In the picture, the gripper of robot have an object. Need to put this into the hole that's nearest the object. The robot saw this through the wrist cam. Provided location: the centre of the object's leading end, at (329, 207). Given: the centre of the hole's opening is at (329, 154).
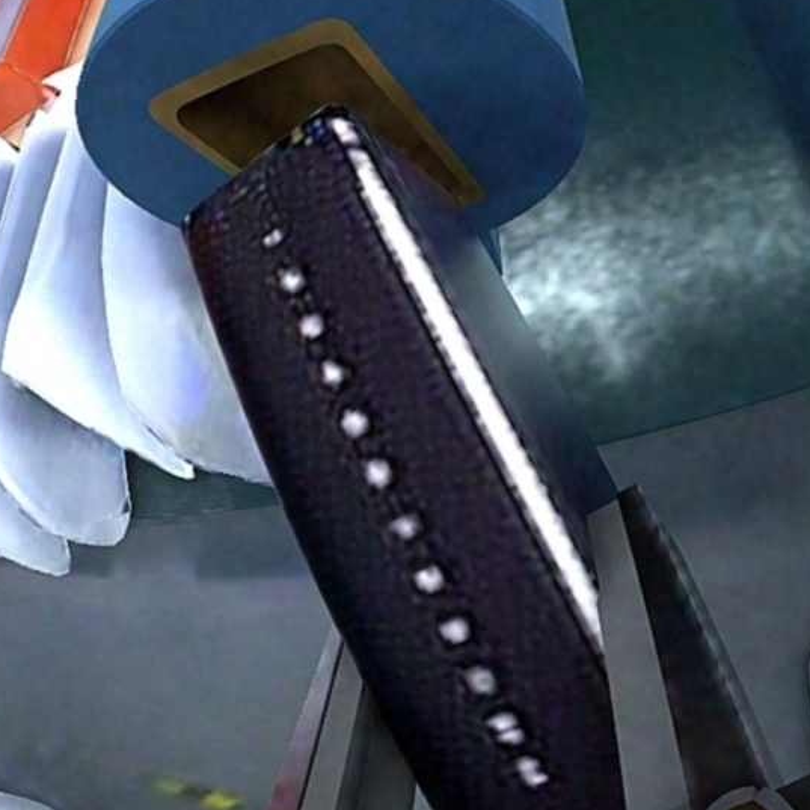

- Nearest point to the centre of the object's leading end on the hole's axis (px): (327, 201)
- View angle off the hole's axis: 57°
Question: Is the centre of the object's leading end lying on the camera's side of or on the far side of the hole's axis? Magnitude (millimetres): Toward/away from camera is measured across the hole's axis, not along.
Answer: Far side, 3 mm
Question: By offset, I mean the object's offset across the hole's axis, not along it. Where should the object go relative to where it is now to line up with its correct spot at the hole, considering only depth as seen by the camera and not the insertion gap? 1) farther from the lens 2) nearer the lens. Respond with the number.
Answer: 2
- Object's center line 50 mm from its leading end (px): (413, 382)
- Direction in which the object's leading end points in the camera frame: [-0.43, -0.82, 0.38]
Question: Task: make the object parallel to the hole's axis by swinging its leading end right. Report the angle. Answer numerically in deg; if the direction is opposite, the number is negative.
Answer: 23
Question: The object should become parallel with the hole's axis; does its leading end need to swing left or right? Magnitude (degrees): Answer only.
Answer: Right, 23°
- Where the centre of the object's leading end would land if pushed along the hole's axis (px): (331, 161)
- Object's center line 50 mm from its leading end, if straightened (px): (325, 402)
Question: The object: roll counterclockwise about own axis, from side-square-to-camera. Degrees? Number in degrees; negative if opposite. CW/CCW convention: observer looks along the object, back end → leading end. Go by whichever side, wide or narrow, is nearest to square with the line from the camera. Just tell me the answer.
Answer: 20
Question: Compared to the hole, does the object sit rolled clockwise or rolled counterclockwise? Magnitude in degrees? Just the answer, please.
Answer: 0°
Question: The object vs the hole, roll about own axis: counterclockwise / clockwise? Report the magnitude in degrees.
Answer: 0°
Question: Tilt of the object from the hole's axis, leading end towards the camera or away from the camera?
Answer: Away
